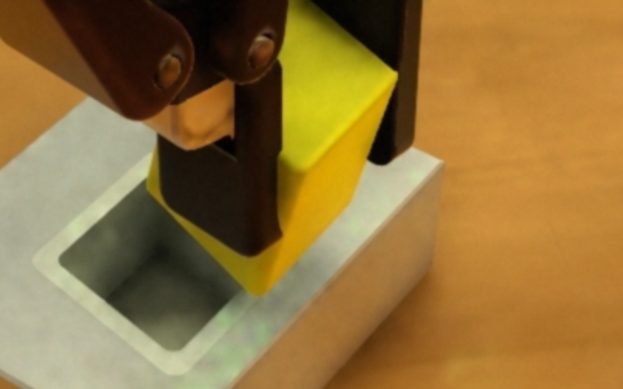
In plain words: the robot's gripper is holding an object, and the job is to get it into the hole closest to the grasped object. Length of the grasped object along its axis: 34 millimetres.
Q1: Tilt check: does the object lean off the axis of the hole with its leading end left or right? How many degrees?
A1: left, 8.9°
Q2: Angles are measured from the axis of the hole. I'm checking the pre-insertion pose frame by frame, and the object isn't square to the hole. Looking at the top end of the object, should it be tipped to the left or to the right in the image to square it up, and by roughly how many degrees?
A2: To the left, about 8.9°
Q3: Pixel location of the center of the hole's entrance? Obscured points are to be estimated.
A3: [166, 256]
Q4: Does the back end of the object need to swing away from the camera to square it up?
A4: Yes
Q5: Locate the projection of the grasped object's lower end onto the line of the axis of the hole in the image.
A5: [166, 211]
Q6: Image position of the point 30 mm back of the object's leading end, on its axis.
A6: [282, 81]
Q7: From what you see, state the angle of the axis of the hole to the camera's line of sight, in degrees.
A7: 45.1°
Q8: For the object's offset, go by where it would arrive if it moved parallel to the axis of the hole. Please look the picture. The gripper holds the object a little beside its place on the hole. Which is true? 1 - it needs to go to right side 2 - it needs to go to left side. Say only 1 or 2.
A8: 2
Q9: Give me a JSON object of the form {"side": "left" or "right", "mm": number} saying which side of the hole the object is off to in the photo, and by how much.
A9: {"side": "right", "mm": 13.6}
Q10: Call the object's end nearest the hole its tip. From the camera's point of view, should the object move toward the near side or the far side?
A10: Toward the near side.
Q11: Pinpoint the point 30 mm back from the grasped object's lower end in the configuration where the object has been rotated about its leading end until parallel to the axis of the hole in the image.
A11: [253, 59]
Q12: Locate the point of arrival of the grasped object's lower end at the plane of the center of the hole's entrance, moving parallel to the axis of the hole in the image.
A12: [246, 241]
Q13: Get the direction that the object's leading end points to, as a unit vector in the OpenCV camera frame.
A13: [-0.18, 0.63, 0.75]
